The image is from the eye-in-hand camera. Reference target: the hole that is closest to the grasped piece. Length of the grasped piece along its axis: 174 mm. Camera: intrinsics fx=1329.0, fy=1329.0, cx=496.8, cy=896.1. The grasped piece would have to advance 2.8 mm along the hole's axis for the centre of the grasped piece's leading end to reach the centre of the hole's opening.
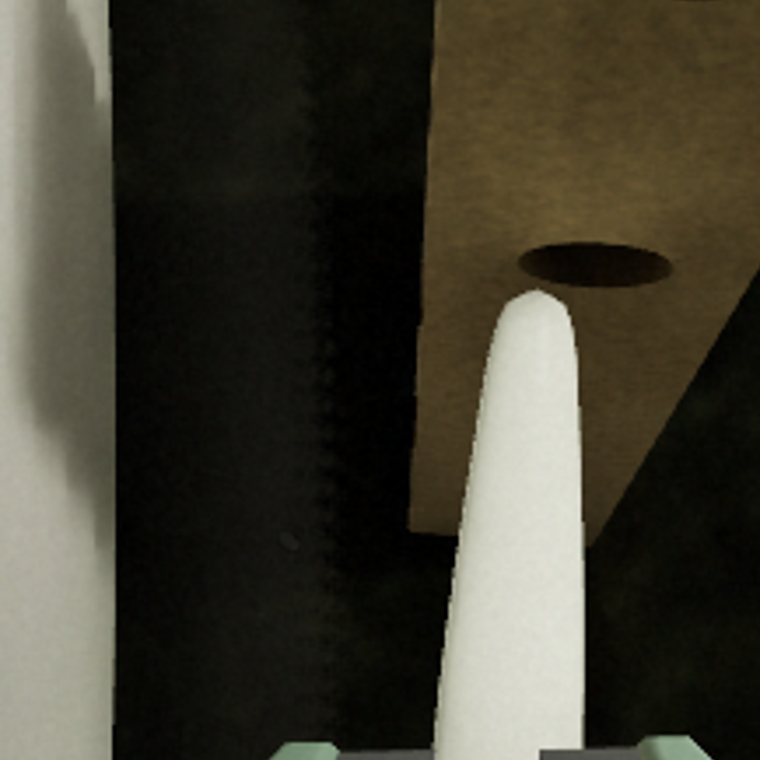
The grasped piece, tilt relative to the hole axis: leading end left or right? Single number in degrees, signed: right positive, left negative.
0
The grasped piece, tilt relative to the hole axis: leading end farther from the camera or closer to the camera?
Farther
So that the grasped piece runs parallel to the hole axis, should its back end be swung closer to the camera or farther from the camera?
Farther
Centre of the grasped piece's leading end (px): (536,293)
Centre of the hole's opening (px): (595,266)
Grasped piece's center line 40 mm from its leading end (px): (509,717)
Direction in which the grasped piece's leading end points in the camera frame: [0.06, -0.98, 0.19]
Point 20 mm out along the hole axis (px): (580,487)
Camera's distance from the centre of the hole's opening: 13.3 cm
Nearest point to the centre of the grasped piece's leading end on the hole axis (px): (593,297)
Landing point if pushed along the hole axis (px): (538,262)
